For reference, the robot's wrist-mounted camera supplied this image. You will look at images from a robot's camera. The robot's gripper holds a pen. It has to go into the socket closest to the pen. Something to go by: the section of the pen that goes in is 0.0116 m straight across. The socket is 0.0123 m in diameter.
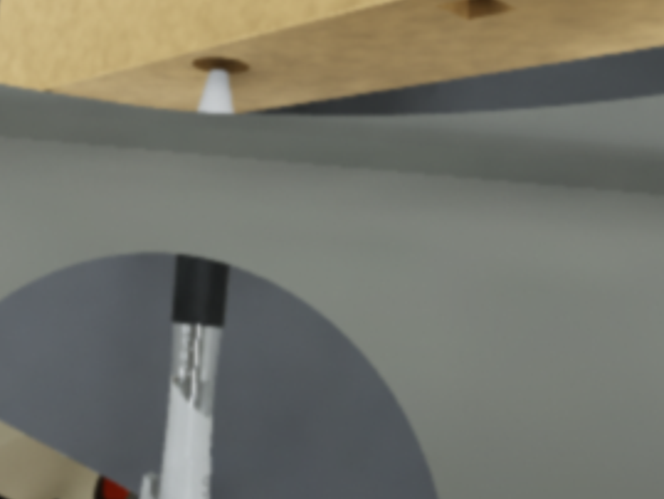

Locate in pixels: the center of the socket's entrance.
[220, 65]
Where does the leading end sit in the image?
[218, 71]
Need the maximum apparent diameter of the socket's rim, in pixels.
58
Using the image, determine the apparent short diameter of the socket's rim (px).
16
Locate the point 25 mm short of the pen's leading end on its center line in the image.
[209, 186]
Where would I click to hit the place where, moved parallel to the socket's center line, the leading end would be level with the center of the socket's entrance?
[219, 69]
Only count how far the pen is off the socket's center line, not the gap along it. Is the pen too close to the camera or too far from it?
Too far
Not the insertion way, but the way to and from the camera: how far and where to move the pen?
3 mm closer to the camera
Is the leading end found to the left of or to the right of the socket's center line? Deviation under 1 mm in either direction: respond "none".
none
